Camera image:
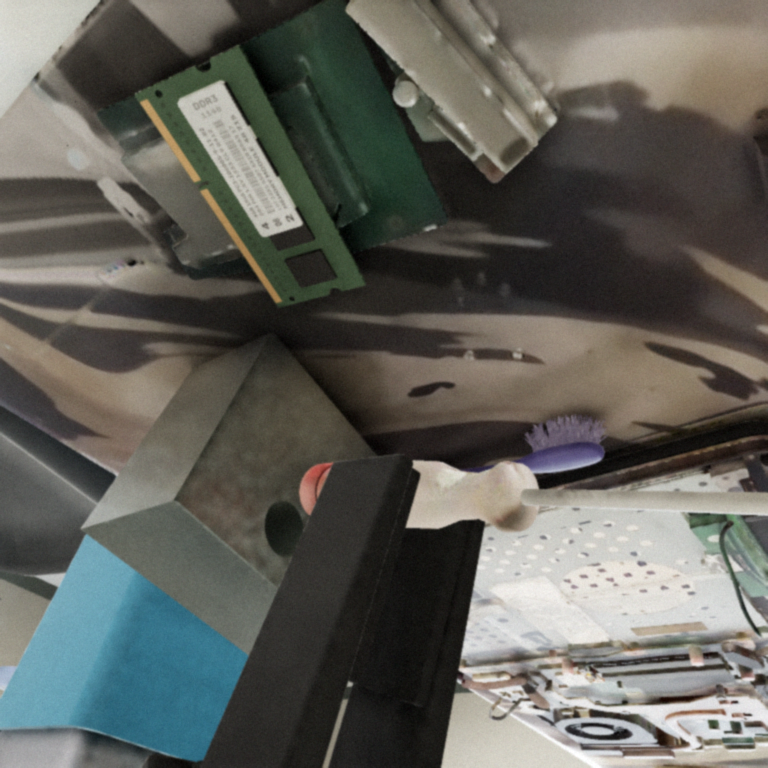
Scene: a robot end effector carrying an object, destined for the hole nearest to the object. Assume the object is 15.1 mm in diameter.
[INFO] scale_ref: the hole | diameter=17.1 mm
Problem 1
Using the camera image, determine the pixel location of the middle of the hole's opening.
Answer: (284, 528)
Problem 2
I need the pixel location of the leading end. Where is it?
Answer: (320, 491)
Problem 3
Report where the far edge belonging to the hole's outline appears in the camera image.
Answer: (302, 523)
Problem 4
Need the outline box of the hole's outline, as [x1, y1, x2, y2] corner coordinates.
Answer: [264, 500, 303, 557]
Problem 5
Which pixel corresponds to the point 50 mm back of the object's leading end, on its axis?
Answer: (452, 495)
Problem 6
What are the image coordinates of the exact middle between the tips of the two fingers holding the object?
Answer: (408, 488)
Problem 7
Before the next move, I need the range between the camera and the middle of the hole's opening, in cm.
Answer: 18.7 cm
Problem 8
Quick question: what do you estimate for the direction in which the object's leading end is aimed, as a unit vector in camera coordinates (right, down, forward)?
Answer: [-0.63, 0.12, 0.77]
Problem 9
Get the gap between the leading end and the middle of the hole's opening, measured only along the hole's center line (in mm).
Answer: 24.5 mm
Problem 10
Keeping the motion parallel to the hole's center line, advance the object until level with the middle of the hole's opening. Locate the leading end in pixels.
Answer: (255, 508)
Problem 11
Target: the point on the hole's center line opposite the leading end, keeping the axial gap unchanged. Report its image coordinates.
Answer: (348, 513)
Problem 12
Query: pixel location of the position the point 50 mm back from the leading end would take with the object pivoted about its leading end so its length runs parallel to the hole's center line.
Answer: (487, 446)
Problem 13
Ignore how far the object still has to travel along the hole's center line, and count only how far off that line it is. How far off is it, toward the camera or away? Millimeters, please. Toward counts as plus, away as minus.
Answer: +10.4 mm
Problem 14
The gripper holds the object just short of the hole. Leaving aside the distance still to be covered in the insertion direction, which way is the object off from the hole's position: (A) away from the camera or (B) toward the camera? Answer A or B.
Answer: B
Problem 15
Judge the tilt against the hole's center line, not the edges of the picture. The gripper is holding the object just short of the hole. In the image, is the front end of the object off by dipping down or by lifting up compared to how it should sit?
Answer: up
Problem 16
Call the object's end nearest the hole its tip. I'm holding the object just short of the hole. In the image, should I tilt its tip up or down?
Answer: Down
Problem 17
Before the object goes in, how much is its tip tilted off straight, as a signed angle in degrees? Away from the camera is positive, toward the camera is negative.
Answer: +20°
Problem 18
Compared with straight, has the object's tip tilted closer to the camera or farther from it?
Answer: Farther from the camera.
